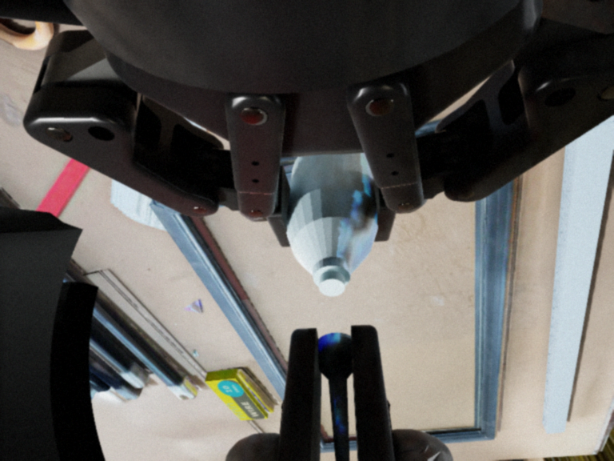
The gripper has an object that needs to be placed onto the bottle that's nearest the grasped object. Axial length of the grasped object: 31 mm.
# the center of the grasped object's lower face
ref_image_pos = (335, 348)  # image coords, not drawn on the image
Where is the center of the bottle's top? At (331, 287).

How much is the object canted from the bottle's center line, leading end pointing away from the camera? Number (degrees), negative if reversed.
6
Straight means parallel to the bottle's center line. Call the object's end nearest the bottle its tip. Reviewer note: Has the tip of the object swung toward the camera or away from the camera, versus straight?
The tip has swung 6° away from the camera.
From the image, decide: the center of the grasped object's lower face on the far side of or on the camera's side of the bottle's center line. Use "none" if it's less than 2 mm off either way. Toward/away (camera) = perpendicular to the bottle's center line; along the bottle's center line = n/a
camera's side
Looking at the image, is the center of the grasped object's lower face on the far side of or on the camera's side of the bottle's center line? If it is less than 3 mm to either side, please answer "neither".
camera's side
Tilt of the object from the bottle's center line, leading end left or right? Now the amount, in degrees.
2° left
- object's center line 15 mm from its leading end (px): (339, 397)
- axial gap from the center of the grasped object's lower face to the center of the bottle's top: 25.7 mm
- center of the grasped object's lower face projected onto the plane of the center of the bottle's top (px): (334, 280)
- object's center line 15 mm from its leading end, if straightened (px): (336, 400)
